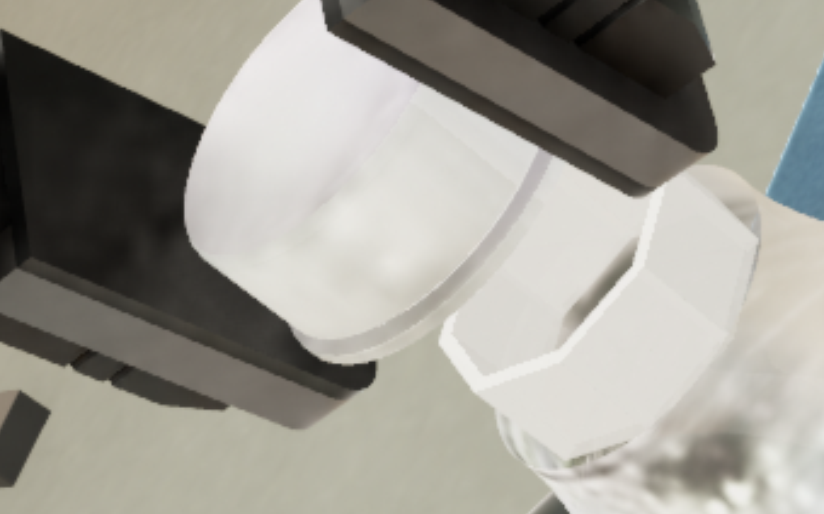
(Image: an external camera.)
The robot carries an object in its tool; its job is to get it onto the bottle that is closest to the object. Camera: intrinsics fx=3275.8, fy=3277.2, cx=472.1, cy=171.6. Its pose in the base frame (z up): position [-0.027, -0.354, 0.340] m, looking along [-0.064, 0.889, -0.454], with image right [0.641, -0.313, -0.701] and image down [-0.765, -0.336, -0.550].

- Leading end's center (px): (437, 196)
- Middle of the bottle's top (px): (551, 256)
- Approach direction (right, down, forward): [0.70, 0.55, 0.45]
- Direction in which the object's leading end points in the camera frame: [0.69, 0.56, 0.46]
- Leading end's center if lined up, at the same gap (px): (436, 166)
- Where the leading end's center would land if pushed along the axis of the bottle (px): (554, 286)
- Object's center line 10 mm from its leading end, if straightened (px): (345, 125)

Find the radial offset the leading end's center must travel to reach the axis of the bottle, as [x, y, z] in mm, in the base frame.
[1.5, 3.5, 0.0]

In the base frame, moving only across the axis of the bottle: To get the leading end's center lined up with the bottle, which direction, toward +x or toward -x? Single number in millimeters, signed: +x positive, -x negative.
2

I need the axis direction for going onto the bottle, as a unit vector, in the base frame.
[0.00, 0.00, -1.00]

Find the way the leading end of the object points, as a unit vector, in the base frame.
[-0.01, 0.00, -1.00]

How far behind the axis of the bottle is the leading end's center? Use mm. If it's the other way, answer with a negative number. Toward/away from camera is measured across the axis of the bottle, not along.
-3

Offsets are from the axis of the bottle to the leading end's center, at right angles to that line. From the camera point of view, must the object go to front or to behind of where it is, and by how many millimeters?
To behind, 3 mm
